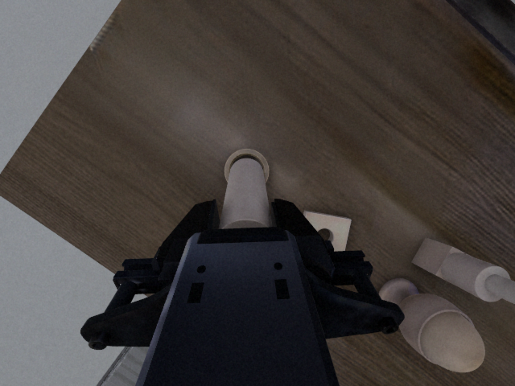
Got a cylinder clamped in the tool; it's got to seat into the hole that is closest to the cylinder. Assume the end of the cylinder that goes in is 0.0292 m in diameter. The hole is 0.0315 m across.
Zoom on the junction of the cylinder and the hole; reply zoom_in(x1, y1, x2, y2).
zoom_in(170, 100, 330, 260)
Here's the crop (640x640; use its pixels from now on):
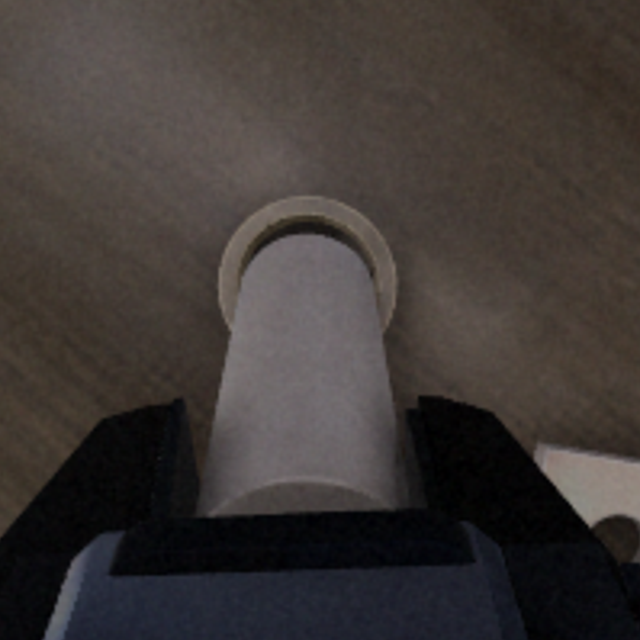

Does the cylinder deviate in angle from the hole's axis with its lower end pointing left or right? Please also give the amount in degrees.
Left, 1°

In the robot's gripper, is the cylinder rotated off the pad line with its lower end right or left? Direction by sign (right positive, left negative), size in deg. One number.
0

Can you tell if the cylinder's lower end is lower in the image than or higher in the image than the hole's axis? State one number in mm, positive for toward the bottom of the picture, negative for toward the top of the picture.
2.6

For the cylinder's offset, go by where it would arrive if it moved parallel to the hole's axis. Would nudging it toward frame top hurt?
No

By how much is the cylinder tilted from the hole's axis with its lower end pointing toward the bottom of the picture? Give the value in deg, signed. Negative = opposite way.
-23

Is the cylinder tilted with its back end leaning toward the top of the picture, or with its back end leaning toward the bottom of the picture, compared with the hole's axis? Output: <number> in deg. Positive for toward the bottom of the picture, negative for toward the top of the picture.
23
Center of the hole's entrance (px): [307, 286]
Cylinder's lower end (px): [307, 297]
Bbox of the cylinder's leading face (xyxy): [240, 233, 374, 357]
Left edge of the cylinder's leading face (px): [240, 298]
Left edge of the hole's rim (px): [235, 286]
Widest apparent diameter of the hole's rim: 145 px
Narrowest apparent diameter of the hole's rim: 143 px
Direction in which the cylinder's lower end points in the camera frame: [-0.04, -0.46, 0.89]
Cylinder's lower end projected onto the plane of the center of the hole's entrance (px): [308, 298]
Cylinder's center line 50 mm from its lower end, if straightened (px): [301, 295]
